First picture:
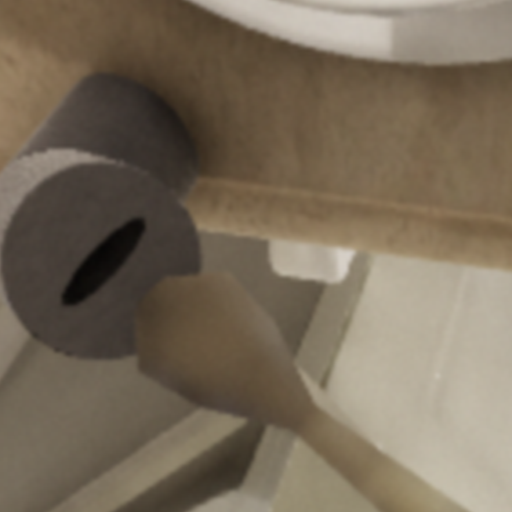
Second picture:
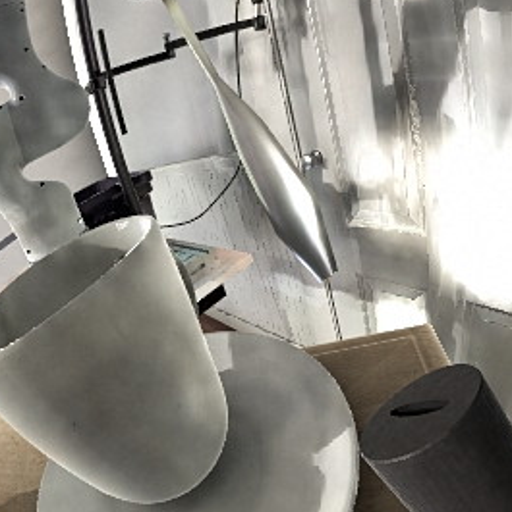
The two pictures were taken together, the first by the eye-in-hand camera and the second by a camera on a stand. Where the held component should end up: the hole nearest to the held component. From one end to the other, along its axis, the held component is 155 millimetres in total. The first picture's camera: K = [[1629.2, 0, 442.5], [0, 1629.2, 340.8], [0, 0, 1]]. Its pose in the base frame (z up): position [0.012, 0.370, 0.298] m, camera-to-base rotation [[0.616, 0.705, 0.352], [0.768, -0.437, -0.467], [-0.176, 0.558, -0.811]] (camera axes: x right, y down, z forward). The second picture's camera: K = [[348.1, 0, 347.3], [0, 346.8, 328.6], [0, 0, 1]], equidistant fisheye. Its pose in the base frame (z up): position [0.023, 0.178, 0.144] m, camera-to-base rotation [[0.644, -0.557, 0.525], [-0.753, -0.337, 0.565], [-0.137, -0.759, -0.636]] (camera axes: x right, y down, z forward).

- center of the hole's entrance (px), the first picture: (103, 262)
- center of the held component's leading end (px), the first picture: (151, 295)
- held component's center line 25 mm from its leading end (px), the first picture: (203, 337)
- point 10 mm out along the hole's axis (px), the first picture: (113, 268)
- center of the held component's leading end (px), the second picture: (329, 276)
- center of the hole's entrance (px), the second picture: (417, 408)
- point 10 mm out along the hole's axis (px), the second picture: (393, 375)
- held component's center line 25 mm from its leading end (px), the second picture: (276, 183)
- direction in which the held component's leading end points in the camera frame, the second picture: [0.49, 0.87, 0.06]
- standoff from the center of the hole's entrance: 3.61 cm
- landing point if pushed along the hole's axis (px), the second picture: (420, 403)
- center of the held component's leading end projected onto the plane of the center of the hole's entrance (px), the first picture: (110, 269)

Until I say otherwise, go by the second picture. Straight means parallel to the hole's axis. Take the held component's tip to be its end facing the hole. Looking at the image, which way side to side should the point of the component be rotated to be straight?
Right

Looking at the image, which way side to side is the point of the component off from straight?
Left

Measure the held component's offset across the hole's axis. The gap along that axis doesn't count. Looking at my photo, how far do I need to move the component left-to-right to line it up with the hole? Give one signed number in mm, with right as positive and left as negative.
-1.3 mm

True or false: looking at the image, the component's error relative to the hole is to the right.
True

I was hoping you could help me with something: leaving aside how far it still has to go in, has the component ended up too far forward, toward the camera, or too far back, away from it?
back

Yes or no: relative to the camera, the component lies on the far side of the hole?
Yes

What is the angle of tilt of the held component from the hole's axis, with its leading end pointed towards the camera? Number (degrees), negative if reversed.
4

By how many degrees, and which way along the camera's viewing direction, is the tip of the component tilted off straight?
4° toward the camera

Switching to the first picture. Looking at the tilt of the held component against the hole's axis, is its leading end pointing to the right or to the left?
left

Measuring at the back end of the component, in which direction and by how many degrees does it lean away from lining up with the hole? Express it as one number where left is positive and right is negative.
-5°
